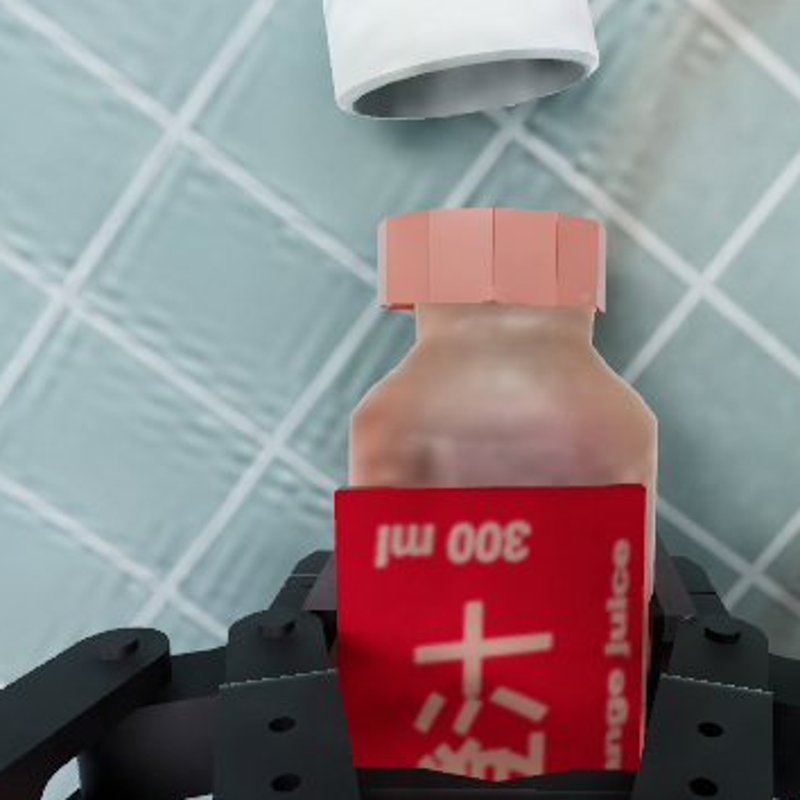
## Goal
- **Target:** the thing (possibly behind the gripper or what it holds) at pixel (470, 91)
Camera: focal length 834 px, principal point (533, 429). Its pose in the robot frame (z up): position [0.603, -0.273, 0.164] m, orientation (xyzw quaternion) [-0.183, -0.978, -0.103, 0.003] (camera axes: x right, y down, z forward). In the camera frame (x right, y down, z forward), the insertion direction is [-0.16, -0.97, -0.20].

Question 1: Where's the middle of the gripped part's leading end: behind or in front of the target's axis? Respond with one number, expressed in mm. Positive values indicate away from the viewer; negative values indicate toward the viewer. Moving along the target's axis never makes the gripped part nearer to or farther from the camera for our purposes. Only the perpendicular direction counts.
-5.0
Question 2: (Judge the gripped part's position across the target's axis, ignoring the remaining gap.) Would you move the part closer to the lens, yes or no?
No
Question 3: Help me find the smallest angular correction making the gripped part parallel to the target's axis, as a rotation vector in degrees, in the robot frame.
[-6, 1, 11]
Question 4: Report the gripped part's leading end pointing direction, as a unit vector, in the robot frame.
[-0.37, -0.92, -0.11]
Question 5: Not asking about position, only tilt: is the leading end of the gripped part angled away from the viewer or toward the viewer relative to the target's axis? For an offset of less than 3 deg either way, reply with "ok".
away
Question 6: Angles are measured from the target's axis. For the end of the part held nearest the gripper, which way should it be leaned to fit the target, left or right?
right
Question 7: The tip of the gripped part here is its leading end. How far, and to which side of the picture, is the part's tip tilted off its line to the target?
10° to the right
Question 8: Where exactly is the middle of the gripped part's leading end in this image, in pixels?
(492, 227)
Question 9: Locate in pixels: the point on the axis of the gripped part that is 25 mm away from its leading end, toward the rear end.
(491, 384)
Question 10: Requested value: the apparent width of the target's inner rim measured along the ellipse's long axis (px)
233 px
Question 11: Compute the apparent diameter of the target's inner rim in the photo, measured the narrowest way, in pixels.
48 px
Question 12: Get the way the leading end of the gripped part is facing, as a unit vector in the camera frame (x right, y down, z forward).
[0.02, -1.00, -0.09]
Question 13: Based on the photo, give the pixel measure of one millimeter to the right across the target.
6.2
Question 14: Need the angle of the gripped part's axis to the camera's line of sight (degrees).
81 deg
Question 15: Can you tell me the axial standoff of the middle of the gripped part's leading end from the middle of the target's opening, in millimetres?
21.8 mm
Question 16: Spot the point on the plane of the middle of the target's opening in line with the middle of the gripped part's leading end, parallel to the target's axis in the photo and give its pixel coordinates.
(468, 84)
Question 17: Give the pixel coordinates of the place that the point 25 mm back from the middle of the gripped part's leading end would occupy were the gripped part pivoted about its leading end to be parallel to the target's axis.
(518, 380)
